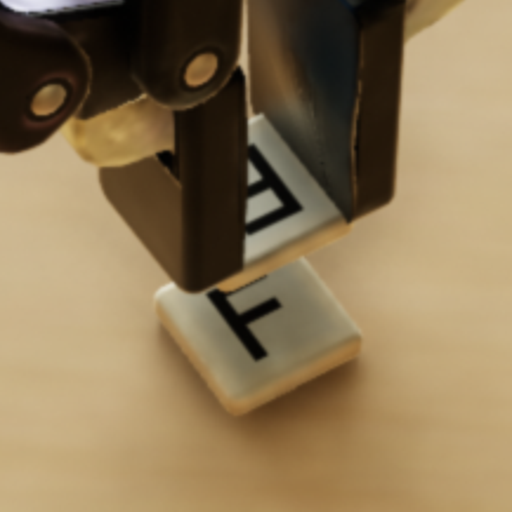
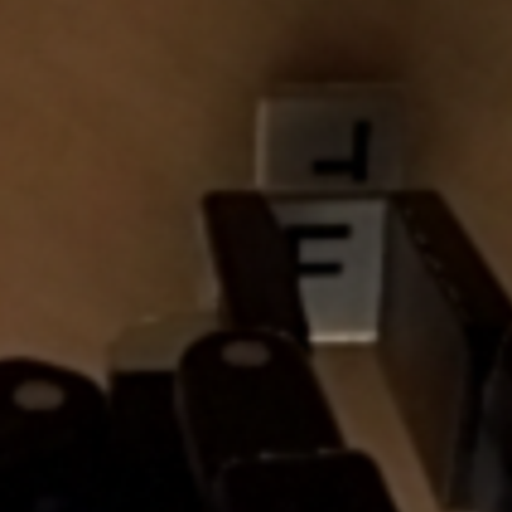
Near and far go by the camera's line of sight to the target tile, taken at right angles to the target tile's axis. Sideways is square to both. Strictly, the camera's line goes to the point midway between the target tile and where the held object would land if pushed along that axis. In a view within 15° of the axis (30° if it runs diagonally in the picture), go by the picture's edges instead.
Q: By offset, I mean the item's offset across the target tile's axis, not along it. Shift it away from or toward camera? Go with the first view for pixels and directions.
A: Toward
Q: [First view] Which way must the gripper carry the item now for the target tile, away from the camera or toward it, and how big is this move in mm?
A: Toward the camera, 10 mm.
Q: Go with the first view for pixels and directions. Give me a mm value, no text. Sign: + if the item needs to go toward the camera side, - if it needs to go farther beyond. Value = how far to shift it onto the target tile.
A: 10
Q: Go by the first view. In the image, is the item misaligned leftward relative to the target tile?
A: Yes
